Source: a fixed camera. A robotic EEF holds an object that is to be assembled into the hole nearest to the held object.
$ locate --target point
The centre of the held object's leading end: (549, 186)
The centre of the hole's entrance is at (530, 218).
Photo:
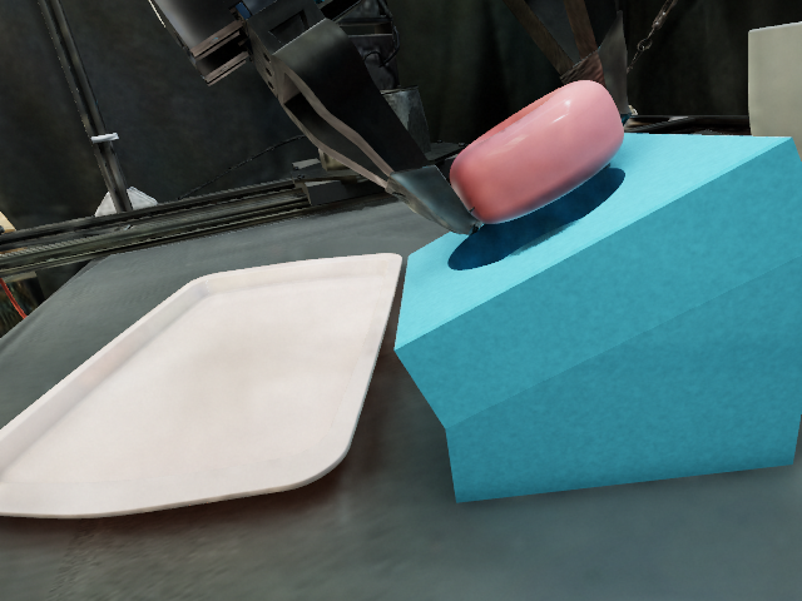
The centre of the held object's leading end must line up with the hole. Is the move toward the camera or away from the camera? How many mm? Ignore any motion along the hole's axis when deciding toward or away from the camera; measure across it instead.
Toward, 15.9 mm

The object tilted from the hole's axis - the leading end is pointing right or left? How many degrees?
Right, 1 degree

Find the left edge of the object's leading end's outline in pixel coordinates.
(485, 223)

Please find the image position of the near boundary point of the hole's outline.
(539, 243)

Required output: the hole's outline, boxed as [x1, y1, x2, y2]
[447, 168, 624, 270]

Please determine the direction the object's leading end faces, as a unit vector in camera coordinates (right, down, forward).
[0.54, 0.81, 0.24]

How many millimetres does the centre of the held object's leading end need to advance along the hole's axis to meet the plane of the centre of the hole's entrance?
2.9 mm

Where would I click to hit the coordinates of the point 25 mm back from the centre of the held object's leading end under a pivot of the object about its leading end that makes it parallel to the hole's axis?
(517, 122)

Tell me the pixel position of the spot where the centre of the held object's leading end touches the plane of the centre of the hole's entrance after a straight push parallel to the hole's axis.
(553, 193)
